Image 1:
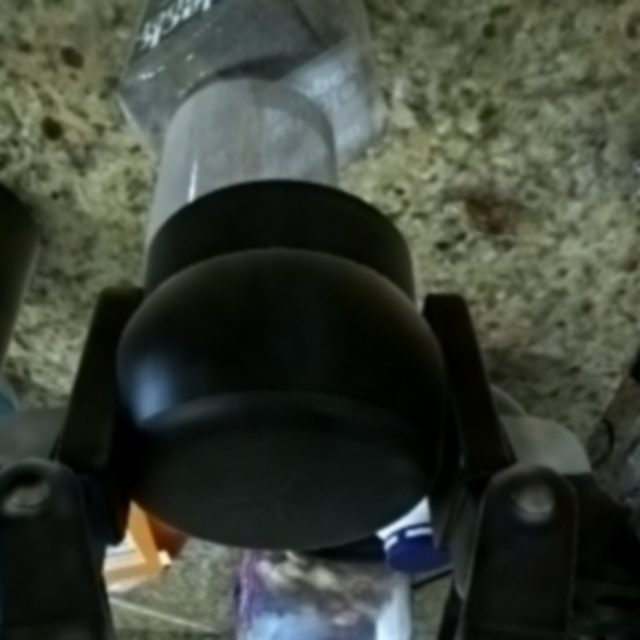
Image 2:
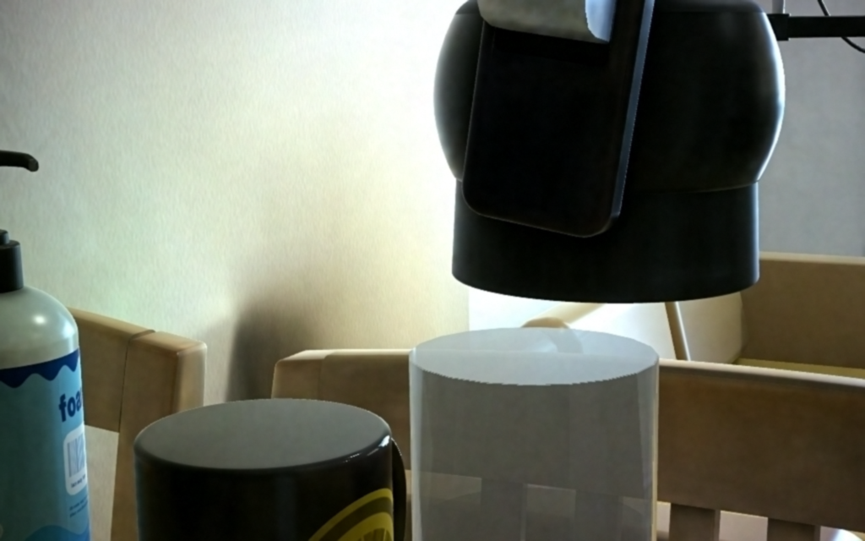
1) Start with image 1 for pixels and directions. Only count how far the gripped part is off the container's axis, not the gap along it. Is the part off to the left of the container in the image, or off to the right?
It's off to the right.

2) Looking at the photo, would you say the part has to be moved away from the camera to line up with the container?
Yes

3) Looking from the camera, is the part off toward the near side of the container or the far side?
Near side

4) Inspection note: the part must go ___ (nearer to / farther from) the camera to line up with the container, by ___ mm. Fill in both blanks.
Farther from, 15 mm
